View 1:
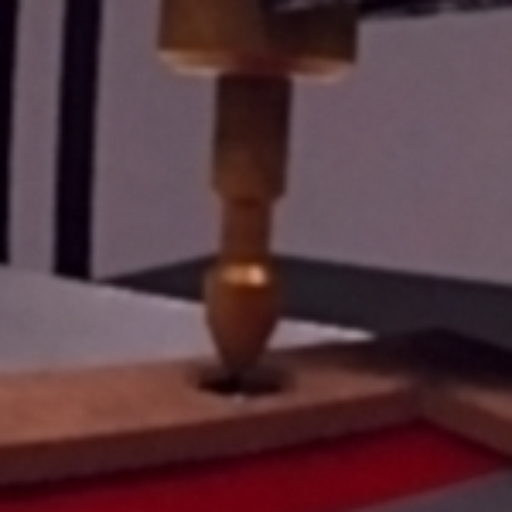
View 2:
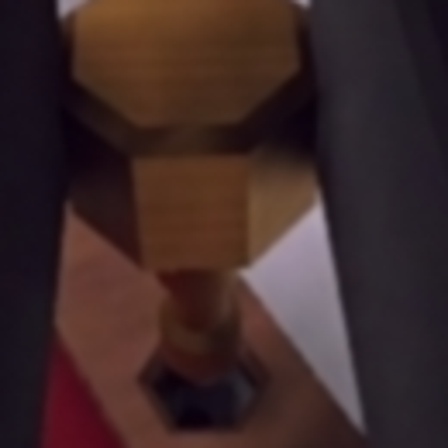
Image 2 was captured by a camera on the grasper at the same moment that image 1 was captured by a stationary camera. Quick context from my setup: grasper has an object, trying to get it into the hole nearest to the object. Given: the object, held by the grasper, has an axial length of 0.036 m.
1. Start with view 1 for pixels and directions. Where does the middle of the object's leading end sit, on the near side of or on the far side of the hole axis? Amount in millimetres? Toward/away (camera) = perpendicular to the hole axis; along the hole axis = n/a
0.0 mm
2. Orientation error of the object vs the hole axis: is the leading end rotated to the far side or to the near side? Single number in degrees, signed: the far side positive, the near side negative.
-1
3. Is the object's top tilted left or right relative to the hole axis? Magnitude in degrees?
0°
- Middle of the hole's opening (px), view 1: [239, 379]
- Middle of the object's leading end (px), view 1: [239, 369]
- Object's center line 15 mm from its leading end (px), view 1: [248, 183]
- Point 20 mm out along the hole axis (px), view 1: [251, 131]
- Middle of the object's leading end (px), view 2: [203, 371]
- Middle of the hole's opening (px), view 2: [203, 378]
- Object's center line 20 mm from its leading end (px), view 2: [194, 212]
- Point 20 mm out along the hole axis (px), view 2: [188, 219]
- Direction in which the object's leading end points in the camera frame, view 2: [0.10, 0.74, 0.67]
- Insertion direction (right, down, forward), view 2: [0.12, 0.74, 0.66]
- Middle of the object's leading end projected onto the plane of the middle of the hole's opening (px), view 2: [203, 377]
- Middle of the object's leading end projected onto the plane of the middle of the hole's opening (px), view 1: [238, 379]
